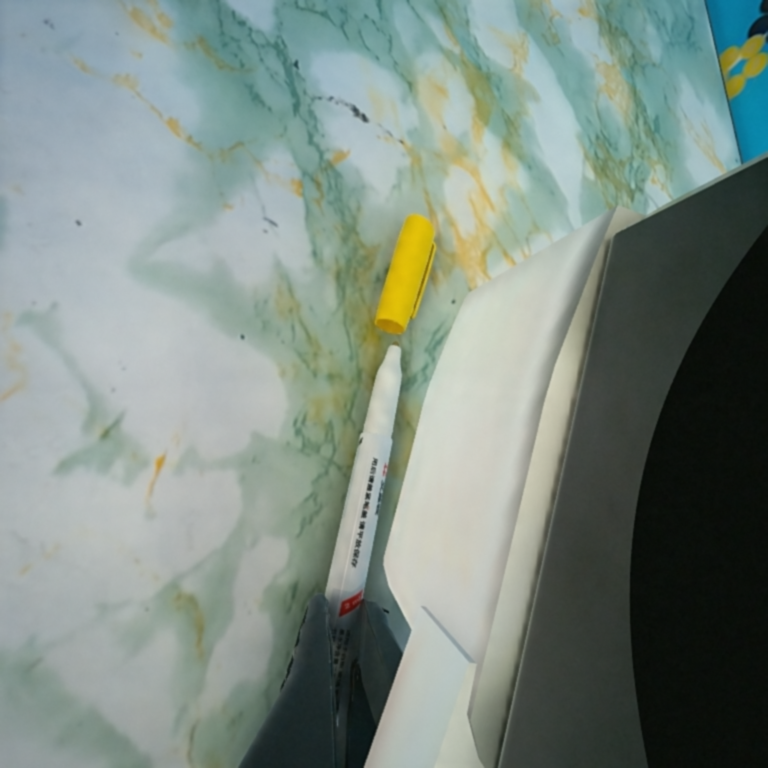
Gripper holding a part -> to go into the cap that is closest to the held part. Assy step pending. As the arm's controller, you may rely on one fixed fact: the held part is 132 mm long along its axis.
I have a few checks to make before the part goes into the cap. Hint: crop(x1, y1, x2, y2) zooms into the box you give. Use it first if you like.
crop(330, 310, 450, 430)
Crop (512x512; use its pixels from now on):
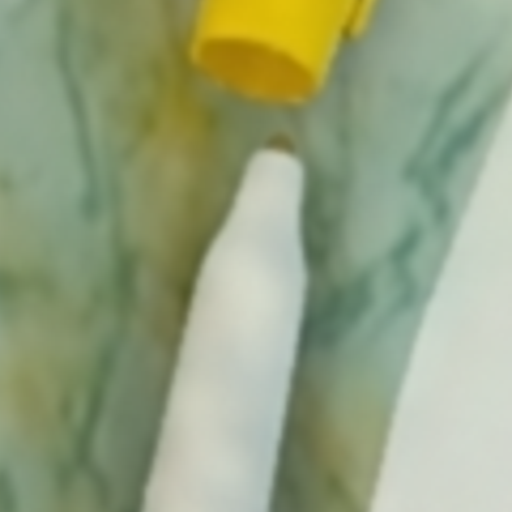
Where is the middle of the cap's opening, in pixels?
(255, 70)
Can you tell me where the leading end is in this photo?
(283, 133)
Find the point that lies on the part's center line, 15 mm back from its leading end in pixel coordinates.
(245, 313)
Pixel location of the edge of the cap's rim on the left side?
(197, 53)
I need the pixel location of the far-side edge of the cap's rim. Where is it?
(248, 94)
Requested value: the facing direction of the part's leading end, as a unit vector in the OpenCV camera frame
[0.19, -0.93, 0.32]
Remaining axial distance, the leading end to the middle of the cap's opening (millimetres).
4.6 mm
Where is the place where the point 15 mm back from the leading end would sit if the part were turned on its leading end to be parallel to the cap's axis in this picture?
(231, 310)
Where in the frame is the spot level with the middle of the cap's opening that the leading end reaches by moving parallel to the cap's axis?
(298, 81)
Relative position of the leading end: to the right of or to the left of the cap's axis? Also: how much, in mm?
3.5 mm right
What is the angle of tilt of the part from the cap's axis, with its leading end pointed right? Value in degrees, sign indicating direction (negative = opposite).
-4
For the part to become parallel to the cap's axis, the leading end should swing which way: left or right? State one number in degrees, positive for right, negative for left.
4
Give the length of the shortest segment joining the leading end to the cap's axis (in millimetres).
3.5
